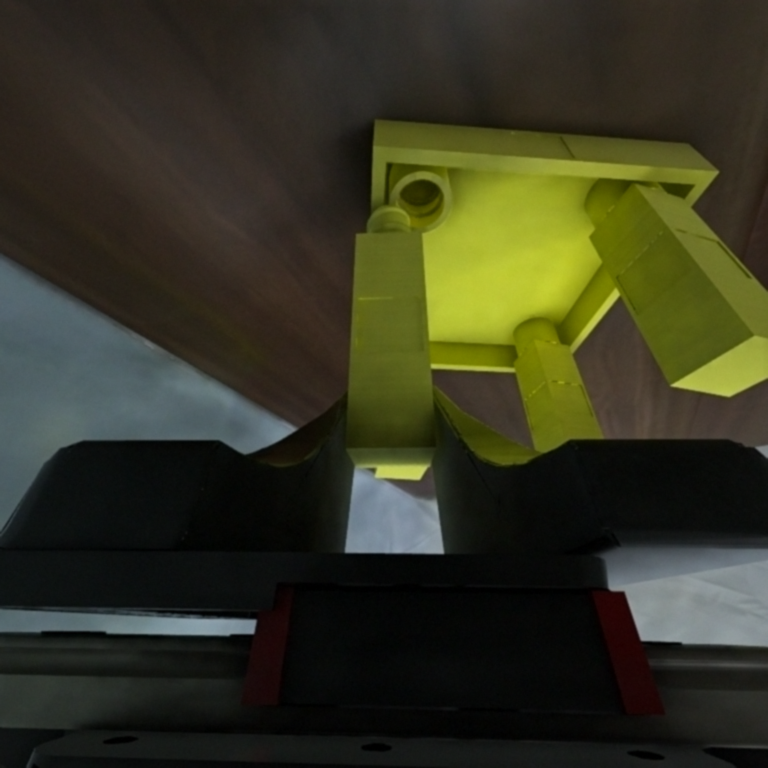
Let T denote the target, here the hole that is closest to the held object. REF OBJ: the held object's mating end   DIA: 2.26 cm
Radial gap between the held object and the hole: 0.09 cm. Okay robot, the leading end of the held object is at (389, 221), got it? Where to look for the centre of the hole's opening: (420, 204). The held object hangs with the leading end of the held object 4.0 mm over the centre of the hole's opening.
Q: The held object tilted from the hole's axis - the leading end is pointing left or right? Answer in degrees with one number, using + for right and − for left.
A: 0.1

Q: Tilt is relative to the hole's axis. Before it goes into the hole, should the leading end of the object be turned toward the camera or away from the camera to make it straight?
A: away

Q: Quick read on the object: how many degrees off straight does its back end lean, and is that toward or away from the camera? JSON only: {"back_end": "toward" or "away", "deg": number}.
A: {"back_end": "away", "deg": 8.7}

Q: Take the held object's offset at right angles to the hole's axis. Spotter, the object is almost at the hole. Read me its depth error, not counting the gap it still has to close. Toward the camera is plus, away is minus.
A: -5.2 mm

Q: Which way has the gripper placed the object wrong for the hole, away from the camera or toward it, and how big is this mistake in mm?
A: Away from the camera, 5.2 mm.
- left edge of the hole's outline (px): (395, 206)
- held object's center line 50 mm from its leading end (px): (390, 297)
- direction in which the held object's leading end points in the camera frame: [0.00, -0.90, 0.43]
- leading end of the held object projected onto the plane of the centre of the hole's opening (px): (389, 217)
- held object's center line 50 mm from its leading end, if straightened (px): (389, 285)
